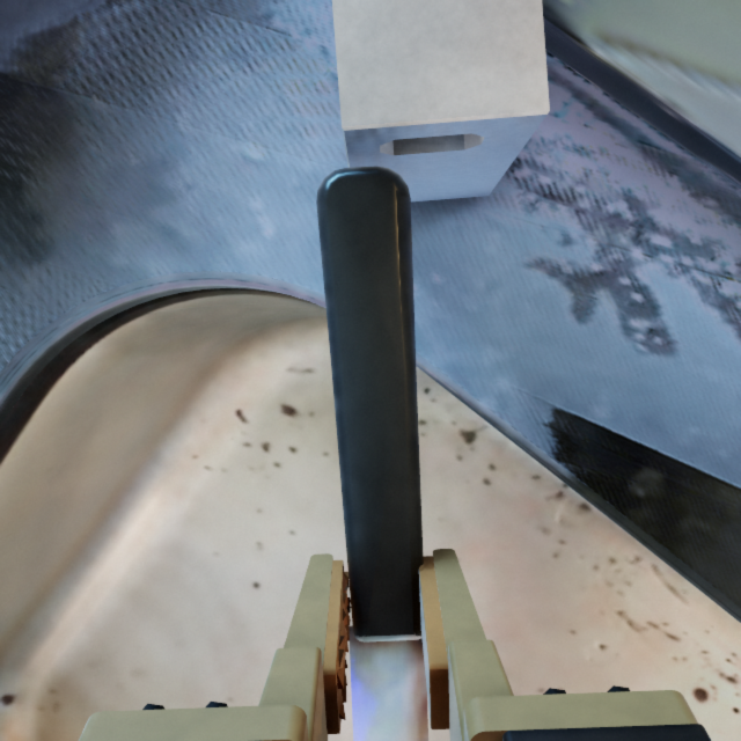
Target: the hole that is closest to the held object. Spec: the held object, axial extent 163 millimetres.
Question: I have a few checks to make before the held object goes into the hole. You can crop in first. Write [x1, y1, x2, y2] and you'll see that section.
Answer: [70, 80, 530, 540]
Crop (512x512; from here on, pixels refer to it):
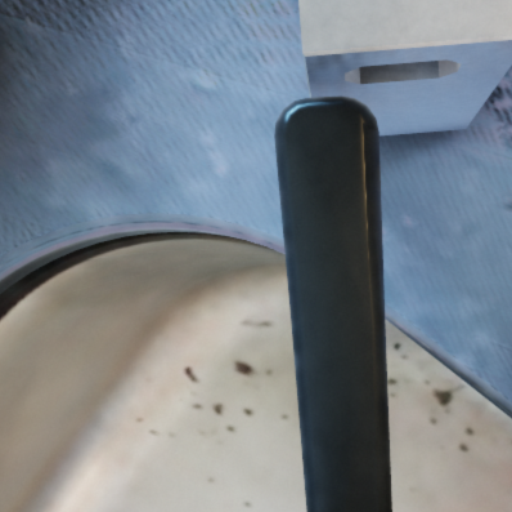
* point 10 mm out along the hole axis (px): (406, 132)
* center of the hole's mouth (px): (402, 72)
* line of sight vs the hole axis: 77°
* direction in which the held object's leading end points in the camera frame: [-0.06, -1.00, -0.05]
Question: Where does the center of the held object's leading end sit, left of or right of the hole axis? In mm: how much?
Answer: 13.6 mm left
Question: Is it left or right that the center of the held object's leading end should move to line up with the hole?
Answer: right
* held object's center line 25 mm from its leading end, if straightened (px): (334, 246)
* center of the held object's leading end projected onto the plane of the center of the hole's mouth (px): (322, 81)
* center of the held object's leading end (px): (323, 99)
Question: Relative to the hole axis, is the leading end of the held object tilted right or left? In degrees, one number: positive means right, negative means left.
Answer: +1
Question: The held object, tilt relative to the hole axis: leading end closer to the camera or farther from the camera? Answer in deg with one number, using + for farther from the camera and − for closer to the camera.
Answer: -1
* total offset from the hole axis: 13.6 mm
